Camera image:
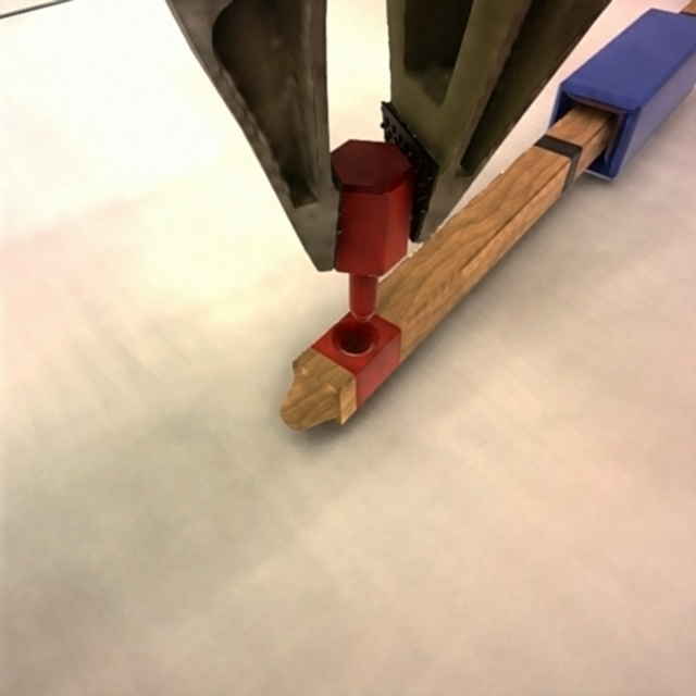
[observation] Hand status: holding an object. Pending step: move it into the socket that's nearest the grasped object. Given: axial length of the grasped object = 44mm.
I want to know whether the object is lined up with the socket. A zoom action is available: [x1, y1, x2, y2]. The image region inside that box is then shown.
[270, 200, 460, 390]
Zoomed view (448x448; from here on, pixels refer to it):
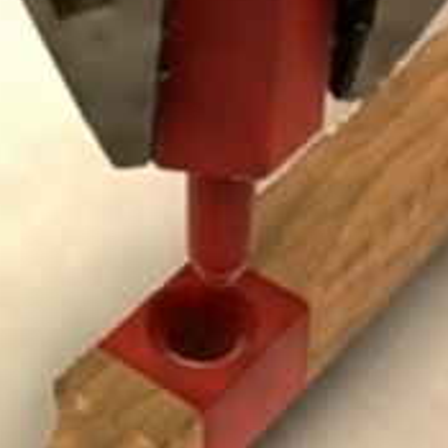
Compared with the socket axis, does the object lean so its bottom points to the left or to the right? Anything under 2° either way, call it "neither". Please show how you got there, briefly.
Bottom at (219, 279)
30 mm back along its center line: (224, 51)
If it were straight, that would be at (218, 47)
The difference has a component of 5.8 px to the right
At about 11.31 px/mm, that's 5.8 / 11.31 = 0.5 mm
Its top leans asin(0.5 / 30) = 1° that way, so its bottom points to the left
Answer: neither
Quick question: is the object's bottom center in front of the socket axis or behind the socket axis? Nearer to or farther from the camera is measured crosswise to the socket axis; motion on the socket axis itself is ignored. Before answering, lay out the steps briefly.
Bottom at (219, 279), socket at (202, 322)
Gap along the axis ≈ 9.8 mm
Pushed straight in, it lands at (219, 340)
Its miss has a component of 17.7 px toward the viewer
Scale that way ≈ 6.75 px/mm
Offset = 17.7 / 6.75 = 2.6 mm
Answer: in front
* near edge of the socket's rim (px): (202, 362)
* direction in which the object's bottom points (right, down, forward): [0.00, 0.63, 0.77]
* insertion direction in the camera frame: [0.02, 0.65, 0.76]
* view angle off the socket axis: 41°
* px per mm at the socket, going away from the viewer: 6.7
